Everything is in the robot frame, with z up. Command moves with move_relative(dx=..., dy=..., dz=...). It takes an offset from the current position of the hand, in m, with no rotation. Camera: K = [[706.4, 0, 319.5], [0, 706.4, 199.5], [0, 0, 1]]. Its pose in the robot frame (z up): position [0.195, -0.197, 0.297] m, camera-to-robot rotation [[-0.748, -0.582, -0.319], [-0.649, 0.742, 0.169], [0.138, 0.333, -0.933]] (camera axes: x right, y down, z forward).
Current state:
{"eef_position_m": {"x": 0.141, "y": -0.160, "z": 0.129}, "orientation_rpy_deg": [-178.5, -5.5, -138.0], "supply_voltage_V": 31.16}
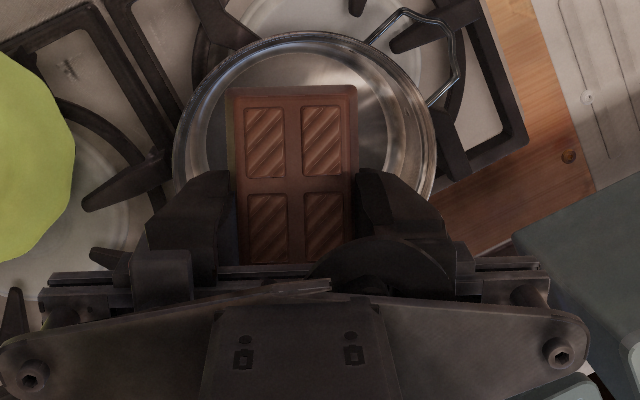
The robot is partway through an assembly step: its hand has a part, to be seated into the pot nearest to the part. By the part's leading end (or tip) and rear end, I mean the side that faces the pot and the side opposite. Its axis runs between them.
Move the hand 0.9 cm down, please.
move_relative(dx=0.000, dy=0.000, dz=-0.009)
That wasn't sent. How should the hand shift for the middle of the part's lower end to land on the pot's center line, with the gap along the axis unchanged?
move_relative(dx=-0.016, dy=-0.001, dz=0.000)
